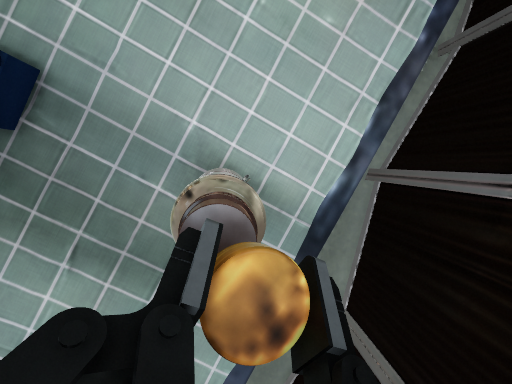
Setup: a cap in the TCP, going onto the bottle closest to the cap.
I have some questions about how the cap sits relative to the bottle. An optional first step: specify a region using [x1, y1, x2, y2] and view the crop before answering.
[140, 164, 360, 384]
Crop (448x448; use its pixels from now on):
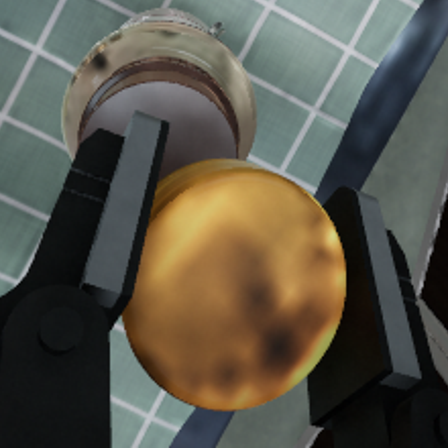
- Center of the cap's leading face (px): (219, 262)
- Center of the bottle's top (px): (158, 160)
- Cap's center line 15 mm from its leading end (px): (240, 286)
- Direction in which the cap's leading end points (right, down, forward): [-0.27, 0.09, 0.96]
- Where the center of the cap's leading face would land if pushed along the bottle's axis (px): (214, 231)
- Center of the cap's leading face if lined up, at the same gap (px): (156, 181)
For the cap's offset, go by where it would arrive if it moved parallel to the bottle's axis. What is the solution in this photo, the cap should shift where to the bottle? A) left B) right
A
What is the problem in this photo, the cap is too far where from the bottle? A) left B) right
B
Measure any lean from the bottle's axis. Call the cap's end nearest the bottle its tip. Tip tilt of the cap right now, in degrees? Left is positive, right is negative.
+10°
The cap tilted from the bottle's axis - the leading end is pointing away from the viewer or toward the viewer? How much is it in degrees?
Away, 11°
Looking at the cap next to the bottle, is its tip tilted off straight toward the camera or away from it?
Its tip is tilted off away from the camera.
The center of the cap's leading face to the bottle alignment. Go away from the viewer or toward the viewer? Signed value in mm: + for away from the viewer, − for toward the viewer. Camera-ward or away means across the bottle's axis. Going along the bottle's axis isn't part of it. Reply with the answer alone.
-17.0
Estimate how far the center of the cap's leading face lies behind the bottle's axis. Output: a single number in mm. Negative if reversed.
17.0
